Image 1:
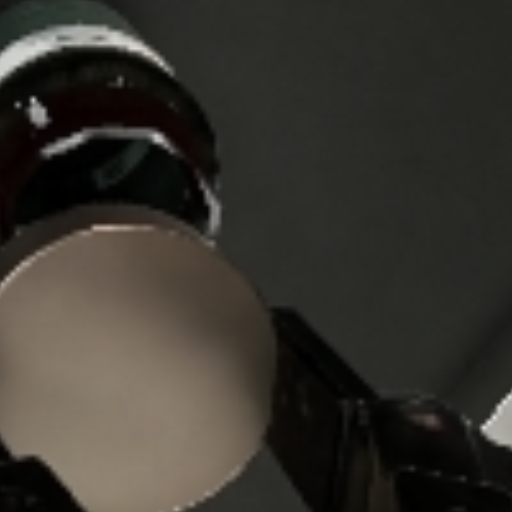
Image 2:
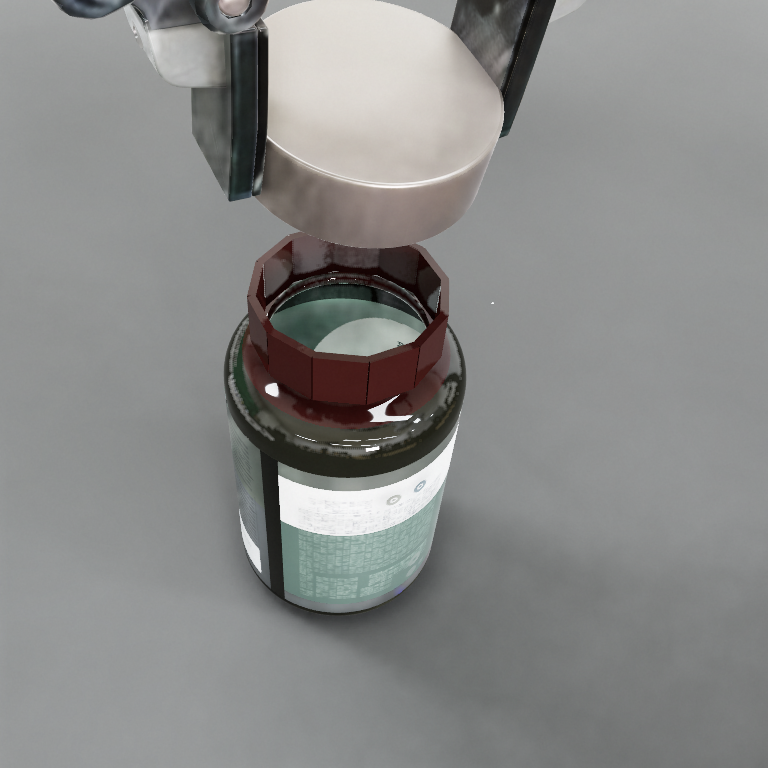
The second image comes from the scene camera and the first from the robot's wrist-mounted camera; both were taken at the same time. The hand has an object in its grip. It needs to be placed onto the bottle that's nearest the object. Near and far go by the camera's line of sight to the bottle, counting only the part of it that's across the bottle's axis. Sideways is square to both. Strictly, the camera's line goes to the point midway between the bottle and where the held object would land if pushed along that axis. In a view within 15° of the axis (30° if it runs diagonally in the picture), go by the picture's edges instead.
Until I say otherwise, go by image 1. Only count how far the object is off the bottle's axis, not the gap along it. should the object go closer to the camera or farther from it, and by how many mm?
closer to the camera, 6.5 mm
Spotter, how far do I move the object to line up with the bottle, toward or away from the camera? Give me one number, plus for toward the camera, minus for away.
+6.5 mm
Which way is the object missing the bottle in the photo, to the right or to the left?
It's missing it to the left.
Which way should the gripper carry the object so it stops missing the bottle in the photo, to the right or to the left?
It should carry it to the right.
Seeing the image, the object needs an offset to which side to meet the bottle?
The right
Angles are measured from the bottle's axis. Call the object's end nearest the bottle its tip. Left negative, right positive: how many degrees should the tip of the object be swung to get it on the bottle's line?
4°
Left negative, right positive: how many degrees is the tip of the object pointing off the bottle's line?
-4°
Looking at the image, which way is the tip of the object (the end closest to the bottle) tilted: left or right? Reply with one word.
left
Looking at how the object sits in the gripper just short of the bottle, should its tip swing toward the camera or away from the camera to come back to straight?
Its tip should swing 11° toward the camera.
